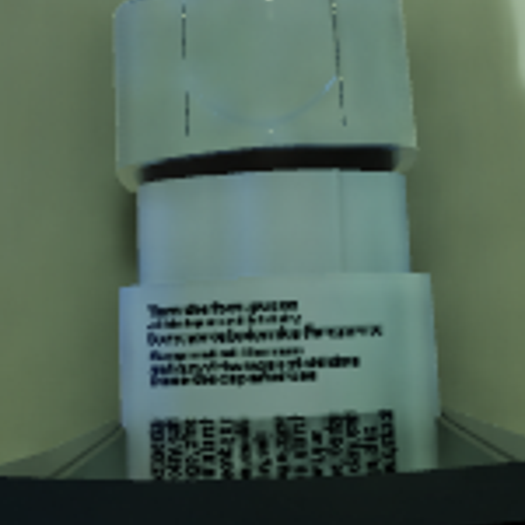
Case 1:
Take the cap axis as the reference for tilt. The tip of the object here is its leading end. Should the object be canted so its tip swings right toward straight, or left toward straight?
Left

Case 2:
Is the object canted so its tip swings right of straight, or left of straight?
Right

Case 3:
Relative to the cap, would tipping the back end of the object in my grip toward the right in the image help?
Yes
